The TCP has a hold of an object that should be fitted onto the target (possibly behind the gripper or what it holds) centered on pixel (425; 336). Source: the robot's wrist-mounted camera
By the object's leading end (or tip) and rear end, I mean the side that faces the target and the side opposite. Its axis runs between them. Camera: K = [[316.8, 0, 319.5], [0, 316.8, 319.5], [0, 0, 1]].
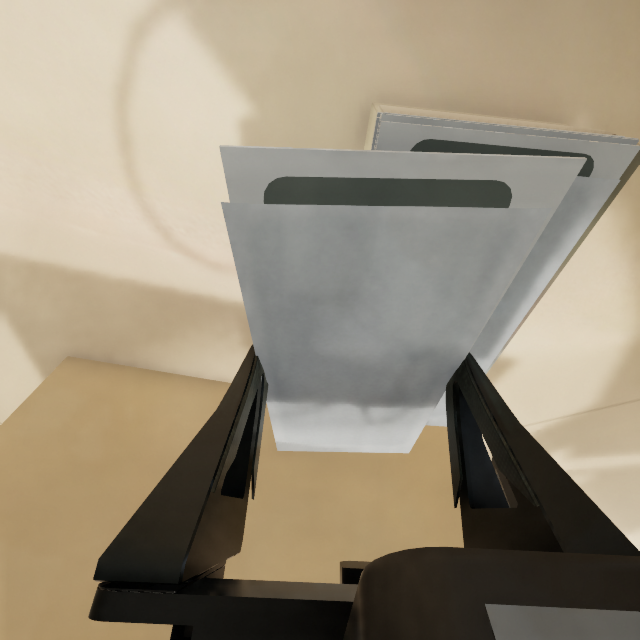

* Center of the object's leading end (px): (358, 370)
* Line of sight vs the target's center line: 48 degrees
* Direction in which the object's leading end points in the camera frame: [0.01, -0.73, 0.68]
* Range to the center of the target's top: 16.8 cm
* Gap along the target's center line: 26.3 mm
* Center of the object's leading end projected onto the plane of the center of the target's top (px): (355, 327)
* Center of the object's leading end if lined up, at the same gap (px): (439, 379)
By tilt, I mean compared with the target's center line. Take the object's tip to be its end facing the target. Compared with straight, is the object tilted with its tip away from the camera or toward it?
It's tilted with its tip toward the camera.
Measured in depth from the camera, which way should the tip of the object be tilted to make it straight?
Away from the camera
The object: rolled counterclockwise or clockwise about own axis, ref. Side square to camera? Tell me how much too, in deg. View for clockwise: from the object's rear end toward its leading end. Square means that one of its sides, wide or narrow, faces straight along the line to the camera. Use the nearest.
Clockwise, 9 degrees
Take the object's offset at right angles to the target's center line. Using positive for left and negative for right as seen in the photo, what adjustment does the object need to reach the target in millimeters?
-33.0 mm
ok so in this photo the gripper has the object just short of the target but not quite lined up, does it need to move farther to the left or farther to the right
farther to the right
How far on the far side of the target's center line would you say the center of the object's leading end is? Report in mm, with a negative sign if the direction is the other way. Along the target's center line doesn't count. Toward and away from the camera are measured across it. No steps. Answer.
-15.2
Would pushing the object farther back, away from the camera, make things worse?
No
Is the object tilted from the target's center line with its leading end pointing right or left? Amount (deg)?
Right, 1 degree
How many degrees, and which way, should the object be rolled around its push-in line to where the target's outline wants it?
3° clockwise.
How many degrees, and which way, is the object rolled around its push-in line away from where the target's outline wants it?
3° counterclockwise.
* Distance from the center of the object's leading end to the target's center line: 36.3 mm
